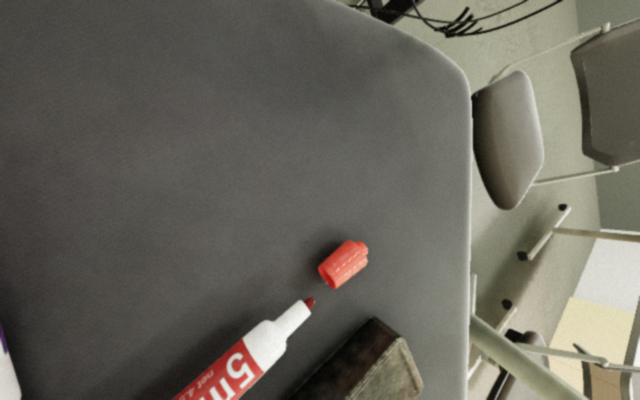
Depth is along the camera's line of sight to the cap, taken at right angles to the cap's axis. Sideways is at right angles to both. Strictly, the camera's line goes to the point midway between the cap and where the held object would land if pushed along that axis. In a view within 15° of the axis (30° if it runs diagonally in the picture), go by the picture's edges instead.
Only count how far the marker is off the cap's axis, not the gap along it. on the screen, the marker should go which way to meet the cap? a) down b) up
b

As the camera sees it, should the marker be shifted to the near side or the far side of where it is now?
the far side

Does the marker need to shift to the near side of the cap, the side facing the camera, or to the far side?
far

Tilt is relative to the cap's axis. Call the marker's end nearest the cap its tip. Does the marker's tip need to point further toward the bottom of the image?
Yes

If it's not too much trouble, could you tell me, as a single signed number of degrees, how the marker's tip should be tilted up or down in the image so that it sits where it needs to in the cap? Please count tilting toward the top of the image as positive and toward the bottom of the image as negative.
-2°

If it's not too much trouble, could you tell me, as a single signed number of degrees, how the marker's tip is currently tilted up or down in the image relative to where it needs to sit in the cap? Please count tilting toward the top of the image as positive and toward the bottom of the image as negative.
+2°
